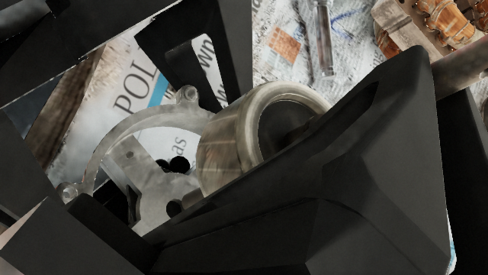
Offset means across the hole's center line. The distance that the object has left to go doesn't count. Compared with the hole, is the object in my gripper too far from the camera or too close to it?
It's too far from the camera.
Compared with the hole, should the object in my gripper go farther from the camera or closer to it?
It should go closer to the camera.
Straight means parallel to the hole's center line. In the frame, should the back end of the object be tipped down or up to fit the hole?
down
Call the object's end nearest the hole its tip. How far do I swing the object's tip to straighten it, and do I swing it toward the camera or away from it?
7°, away from the camera
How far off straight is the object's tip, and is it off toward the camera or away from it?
7°, toward the camera
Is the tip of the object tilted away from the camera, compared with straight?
No
